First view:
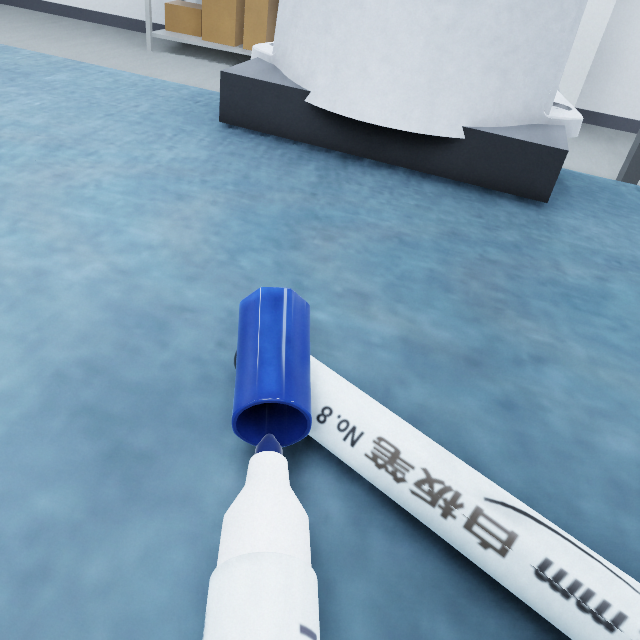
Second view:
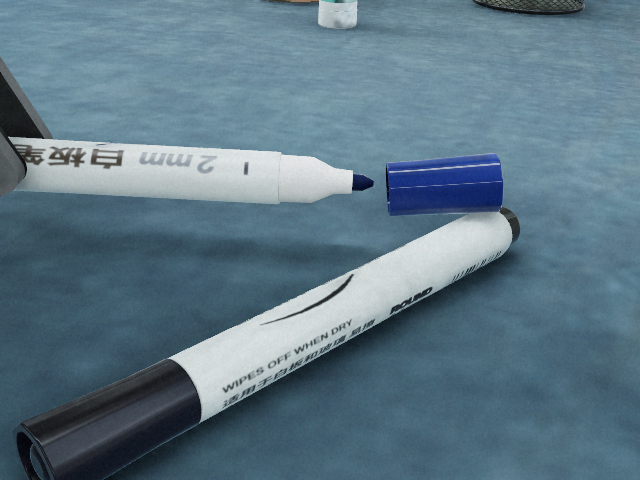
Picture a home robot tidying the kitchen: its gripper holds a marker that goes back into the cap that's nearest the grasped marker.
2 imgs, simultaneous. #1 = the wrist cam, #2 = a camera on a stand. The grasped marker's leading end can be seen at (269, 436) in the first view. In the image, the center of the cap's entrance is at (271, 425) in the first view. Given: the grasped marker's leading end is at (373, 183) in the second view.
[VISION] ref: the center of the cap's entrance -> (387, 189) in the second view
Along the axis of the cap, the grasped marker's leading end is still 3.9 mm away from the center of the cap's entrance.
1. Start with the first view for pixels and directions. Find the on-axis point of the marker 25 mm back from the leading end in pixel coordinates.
(264, 573)

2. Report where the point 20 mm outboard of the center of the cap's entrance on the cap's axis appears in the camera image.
(269, 530)

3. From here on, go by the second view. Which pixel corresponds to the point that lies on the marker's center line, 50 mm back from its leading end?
(194, 173)

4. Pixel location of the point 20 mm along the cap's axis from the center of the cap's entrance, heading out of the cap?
(316, 194)

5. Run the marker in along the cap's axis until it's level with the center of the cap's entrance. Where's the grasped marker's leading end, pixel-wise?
(387, 182)

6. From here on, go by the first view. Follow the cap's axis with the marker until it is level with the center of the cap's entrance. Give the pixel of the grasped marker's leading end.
(269, 418)

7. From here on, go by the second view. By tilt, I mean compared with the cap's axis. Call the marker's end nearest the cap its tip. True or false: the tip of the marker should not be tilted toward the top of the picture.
False

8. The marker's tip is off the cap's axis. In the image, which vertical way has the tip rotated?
Down

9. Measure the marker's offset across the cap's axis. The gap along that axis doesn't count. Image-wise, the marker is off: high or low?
High

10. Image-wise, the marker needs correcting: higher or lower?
Lower

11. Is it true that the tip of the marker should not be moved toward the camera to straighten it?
No

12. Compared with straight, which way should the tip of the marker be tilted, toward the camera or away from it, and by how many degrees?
Toward the camera, 2°

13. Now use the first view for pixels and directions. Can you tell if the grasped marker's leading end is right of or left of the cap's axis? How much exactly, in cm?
0.0 cm
